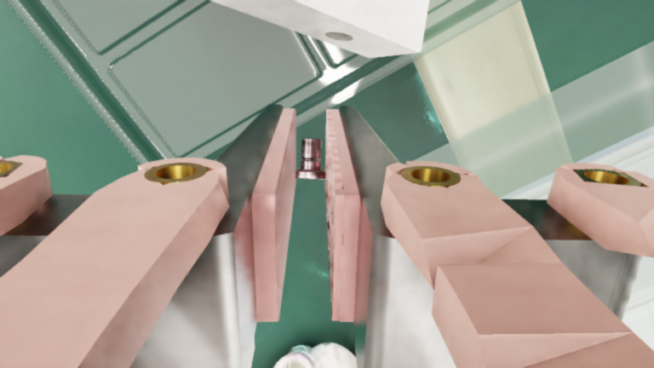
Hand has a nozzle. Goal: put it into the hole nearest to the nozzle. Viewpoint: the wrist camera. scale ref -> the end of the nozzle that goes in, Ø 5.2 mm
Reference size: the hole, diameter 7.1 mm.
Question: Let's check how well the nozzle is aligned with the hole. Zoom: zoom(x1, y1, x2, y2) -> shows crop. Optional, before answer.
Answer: zoom(170, 0, 430, 260)
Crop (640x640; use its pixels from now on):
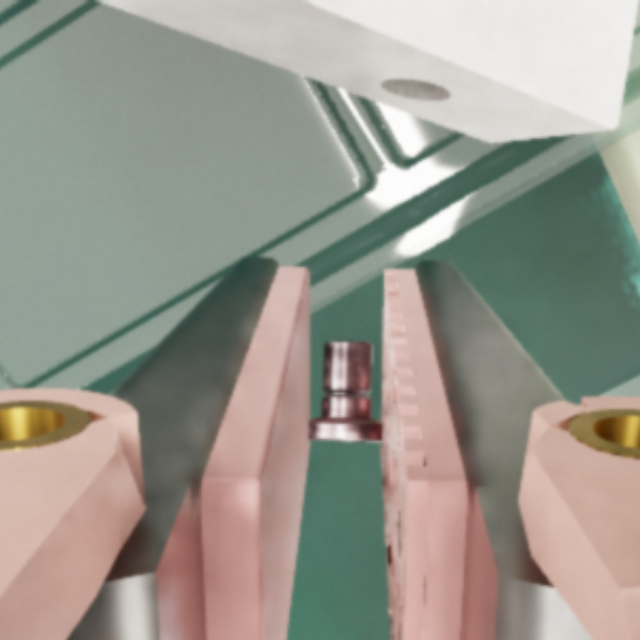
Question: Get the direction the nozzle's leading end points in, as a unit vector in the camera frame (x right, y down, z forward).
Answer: [0.03, -1.00, 0.00]
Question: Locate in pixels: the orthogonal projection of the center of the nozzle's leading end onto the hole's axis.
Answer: (377, 346)
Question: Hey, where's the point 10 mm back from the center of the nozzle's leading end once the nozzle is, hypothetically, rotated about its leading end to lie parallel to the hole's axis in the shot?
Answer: (334, 437)
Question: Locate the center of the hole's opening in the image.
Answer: (415, 90)
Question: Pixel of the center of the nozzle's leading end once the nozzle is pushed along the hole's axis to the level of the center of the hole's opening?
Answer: (385, 94)
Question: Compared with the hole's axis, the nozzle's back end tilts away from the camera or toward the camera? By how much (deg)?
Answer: 4 degrees toward
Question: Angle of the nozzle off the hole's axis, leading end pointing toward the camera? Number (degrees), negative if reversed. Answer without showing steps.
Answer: -4
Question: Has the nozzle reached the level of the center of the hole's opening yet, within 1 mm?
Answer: no
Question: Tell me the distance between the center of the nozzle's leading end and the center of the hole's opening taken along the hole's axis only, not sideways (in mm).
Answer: 26
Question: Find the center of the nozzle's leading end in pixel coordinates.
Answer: (348, 343)
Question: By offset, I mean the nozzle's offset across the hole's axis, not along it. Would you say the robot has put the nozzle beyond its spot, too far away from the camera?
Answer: Yes
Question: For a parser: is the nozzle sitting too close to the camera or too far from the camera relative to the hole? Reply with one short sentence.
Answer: It is too far from the camera.
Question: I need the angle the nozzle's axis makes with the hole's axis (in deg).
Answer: 8
